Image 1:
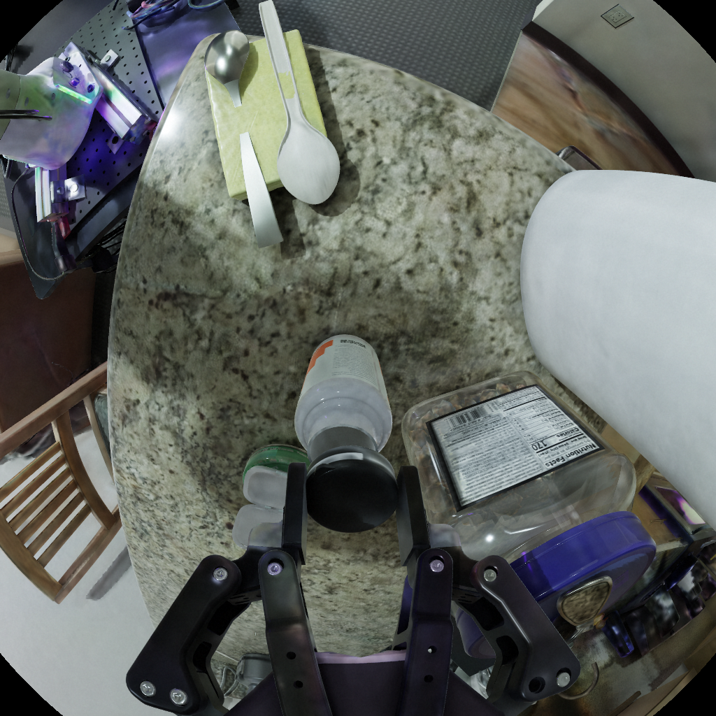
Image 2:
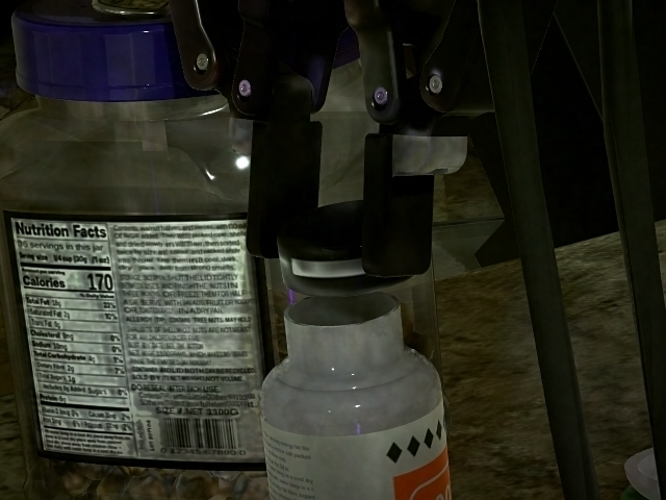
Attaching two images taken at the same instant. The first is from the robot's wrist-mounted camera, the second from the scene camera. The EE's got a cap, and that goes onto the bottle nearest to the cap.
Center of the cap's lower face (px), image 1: (350, 481)
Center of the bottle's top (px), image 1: (342, 453)
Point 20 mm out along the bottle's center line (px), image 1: (341, 484)
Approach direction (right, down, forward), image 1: [-0.03, -0.35, 0.93]
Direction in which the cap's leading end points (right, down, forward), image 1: [-0.04, -0.30, 0.95]
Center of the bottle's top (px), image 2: (341, 308)
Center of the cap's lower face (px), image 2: (355, 271)
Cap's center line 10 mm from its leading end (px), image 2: (350, 236)
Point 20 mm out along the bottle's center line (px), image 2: (334, 237)
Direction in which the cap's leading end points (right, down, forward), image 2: [0.14, 0.94, 0.32]
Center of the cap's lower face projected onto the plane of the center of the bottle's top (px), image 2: (357, 294)
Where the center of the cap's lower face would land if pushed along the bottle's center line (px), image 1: (350, 471)
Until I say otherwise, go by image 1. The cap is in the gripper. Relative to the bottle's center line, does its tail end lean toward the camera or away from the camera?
Toward
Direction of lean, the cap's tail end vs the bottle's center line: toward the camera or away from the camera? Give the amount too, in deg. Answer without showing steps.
Toward, 3°
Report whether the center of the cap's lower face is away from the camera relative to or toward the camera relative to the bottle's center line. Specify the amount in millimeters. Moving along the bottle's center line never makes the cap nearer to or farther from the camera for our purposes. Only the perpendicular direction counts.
Away, 11 mm
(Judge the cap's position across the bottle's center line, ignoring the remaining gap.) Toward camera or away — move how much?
11 mm toward the camera.
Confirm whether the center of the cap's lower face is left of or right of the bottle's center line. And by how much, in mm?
Right, 3 mm
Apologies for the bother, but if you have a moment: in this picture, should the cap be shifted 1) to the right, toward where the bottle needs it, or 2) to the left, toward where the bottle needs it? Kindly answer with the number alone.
2
